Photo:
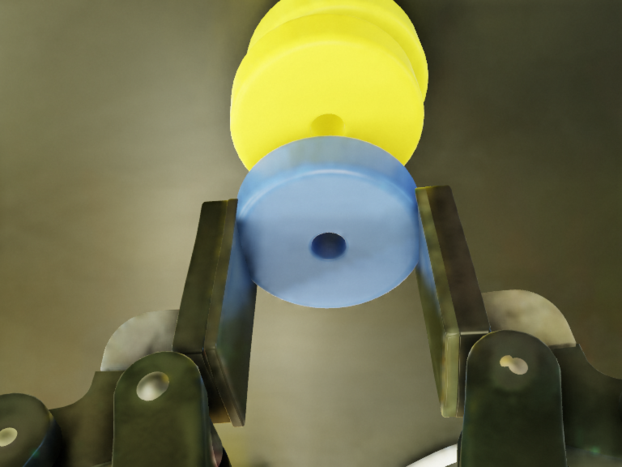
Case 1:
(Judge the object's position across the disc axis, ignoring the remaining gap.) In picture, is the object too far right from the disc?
No

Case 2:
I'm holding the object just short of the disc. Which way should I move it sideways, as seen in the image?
Right.

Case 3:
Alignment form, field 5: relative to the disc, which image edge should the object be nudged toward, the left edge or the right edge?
Right edge

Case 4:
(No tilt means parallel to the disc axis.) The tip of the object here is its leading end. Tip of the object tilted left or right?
Right

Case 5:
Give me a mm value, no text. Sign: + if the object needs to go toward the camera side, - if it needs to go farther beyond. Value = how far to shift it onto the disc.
16.6

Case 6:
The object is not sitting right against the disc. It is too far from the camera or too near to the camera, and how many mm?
Too far from the camera, by 16.6 mm.

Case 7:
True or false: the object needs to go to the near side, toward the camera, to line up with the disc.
True
